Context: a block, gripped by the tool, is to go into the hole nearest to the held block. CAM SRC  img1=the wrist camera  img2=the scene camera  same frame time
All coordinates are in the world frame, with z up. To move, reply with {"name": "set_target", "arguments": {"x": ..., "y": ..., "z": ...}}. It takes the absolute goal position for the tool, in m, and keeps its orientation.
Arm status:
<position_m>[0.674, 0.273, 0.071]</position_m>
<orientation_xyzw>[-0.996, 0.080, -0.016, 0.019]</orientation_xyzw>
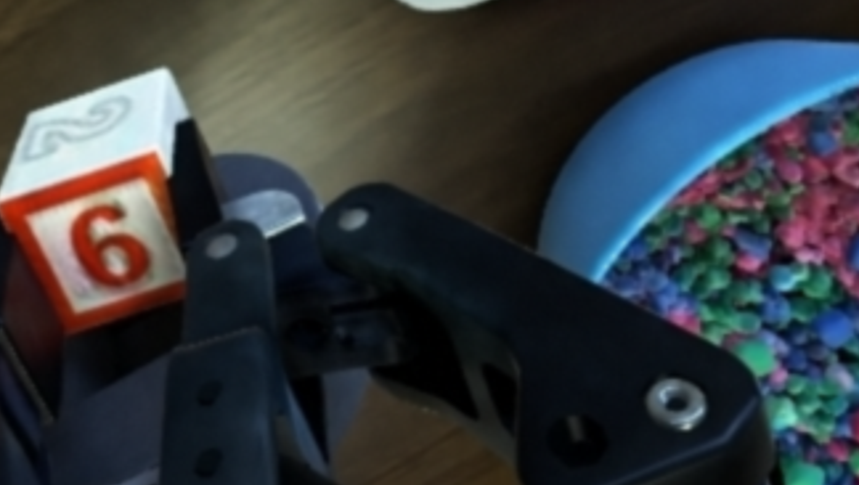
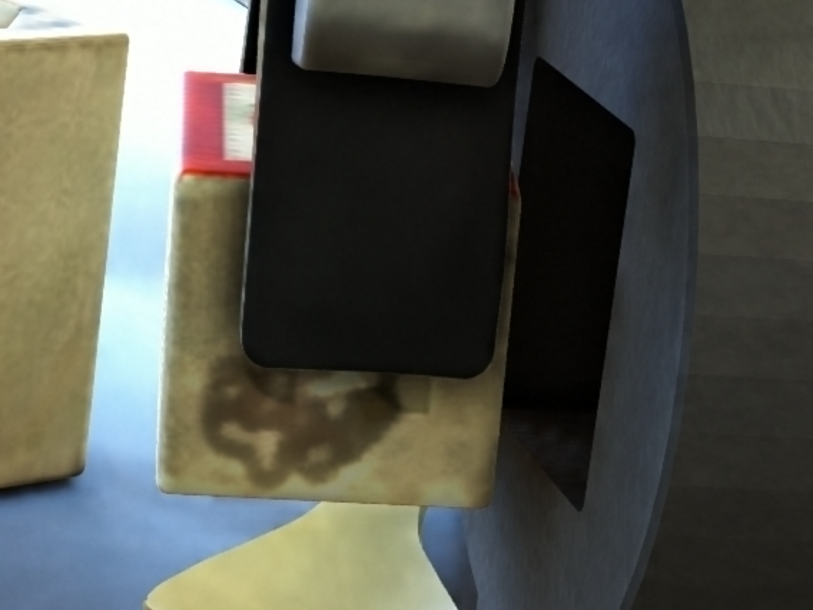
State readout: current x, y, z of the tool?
[0.674, 0.273, 0.071]
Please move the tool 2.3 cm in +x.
{"name": "set_target", "arguments": {"x": 0.697, "y": 0.273, "z": 0.071}}
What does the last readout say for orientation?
[-0.996, 0.080, -0.016, 0.019]
